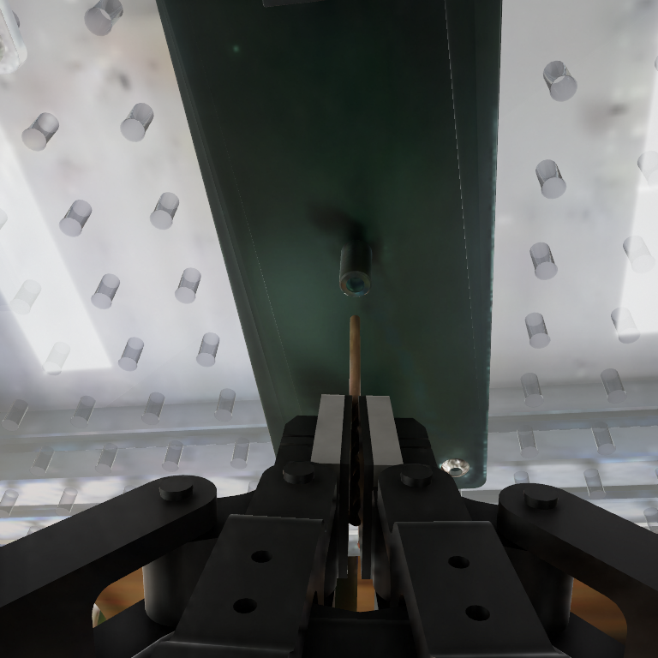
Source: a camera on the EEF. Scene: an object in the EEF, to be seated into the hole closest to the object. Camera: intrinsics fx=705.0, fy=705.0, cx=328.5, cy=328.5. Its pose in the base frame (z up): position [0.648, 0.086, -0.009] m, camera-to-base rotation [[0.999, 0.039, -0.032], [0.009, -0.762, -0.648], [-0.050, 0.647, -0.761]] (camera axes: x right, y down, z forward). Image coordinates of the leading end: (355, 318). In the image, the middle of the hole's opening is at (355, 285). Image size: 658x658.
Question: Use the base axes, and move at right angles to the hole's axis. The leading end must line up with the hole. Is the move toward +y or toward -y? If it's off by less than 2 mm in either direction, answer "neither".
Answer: +y
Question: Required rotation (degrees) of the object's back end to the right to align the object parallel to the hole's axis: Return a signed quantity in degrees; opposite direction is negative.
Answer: -1
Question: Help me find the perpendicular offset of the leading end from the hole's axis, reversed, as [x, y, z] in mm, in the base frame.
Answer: [-0.3, 8.1, 0.0]
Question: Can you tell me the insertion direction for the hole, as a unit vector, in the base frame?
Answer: [0.00, 0.00, -1.00]
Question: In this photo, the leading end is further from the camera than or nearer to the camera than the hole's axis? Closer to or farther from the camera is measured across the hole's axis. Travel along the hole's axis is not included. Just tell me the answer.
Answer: further
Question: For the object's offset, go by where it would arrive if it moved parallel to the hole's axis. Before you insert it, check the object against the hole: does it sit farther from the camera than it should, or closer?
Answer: Farther
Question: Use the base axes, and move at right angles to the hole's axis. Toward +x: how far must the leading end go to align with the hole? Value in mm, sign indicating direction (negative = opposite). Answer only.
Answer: -0.3
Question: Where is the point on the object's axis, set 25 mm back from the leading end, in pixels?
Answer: (354, 390)
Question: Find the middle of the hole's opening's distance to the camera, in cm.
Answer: 17.3 cm
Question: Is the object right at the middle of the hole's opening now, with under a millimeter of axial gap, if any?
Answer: no
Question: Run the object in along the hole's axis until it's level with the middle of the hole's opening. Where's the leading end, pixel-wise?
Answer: (355, 311)
